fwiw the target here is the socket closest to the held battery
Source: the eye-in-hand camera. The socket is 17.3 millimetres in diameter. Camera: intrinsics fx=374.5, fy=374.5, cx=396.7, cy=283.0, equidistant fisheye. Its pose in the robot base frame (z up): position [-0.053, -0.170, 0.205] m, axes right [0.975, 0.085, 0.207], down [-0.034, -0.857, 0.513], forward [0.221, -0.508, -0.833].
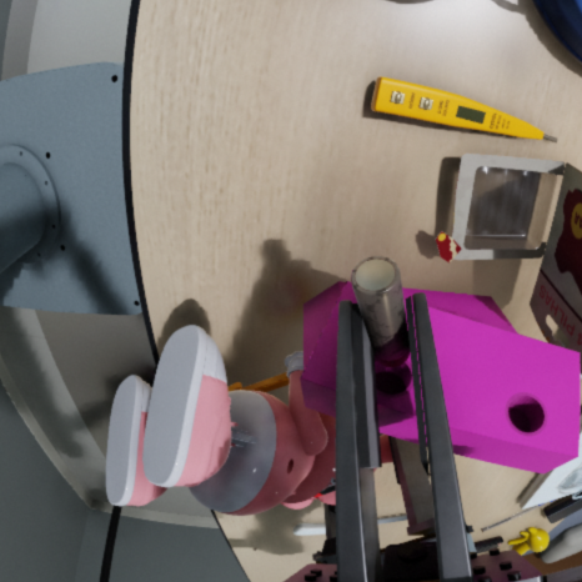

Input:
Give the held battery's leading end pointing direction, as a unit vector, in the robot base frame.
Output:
[0.24, -0.91, -0.35]
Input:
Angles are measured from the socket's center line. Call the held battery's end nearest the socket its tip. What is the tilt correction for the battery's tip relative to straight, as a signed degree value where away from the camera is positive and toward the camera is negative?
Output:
-7°
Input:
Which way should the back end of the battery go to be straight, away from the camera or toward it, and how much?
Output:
Away from the camera, 7 degrees.
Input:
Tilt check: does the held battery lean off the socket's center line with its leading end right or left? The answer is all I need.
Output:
Right
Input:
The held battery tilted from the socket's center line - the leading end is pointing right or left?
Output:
Right
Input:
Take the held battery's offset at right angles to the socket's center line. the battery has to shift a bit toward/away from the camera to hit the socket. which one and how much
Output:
toward, 4.3 mm
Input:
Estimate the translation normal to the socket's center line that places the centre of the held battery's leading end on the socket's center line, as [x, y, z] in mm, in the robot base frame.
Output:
[0.0, -1.5, 4.4]
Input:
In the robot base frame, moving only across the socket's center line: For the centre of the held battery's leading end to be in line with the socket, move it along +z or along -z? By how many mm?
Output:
+z, 4.4 mm
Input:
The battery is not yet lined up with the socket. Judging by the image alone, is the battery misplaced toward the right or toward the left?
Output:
Toward the left
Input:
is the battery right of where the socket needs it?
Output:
no
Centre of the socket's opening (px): [390, 375]
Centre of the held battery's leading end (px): [392, 352]
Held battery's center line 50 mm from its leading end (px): [375, 274]
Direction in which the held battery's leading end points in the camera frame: [0.09, 0.59, 0.80]
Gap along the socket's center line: 10.6 mm
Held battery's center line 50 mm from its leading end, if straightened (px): [417, 266]
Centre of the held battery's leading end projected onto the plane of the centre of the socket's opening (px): [389, 365]
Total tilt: 14 degrees
